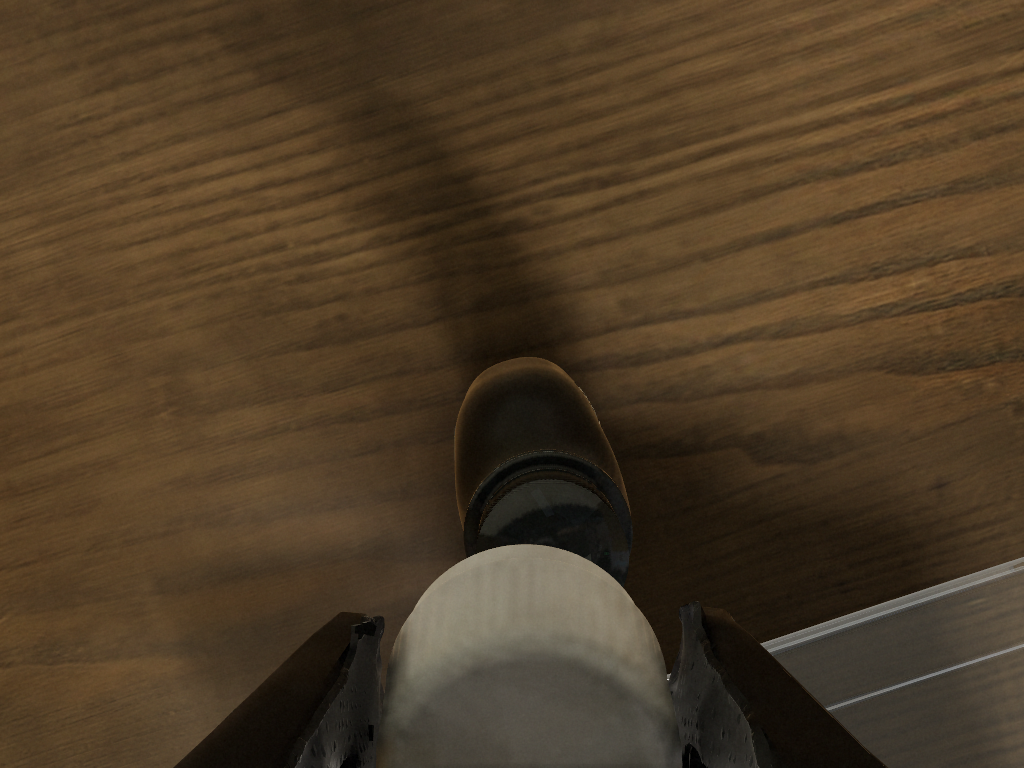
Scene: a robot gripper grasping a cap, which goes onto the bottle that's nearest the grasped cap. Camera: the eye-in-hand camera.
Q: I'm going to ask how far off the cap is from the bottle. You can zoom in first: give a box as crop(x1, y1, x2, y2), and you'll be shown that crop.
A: crop(290, 278, 780, 768)
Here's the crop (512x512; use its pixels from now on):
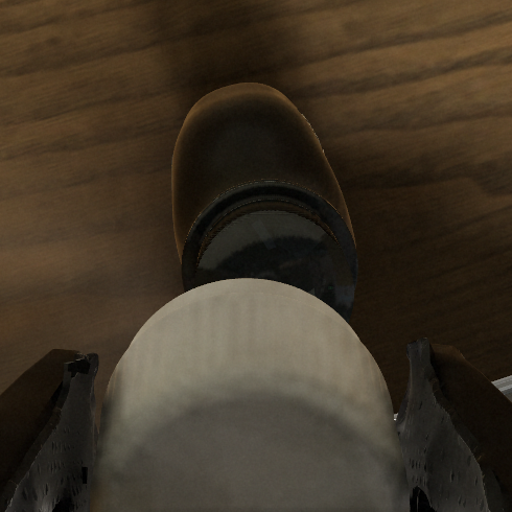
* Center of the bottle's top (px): (273, 294)
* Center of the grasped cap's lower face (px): (246, 396)
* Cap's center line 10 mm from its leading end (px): (248, 448)
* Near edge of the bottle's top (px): (266, 214)
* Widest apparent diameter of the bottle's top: 163 px
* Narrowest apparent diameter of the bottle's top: 156 px
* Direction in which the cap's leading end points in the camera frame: [0.00, -0.22, 0.98]
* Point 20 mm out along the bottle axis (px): (280, 339)
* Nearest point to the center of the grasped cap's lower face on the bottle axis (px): (286, 379)
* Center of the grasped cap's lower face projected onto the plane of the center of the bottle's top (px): (243, 307)
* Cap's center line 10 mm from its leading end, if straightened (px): (247, 436)
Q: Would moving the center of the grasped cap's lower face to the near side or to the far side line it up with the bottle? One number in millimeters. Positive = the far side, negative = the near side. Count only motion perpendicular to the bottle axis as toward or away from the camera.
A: -1.6
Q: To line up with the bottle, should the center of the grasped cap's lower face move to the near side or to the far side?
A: Near side
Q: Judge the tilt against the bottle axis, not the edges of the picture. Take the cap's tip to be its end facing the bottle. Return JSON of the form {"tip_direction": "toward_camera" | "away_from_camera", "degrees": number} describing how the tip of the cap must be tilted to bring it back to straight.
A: {"tip_direction": "away_from_camera", "degrees": 8}
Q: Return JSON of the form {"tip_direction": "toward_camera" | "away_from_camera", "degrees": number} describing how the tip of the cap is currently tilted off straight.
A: {"tip_direction": "toward_camera", "degrees": 8}
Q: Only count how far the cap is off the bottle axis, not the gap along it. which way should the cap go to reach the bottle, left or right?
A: right
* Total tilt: 8°
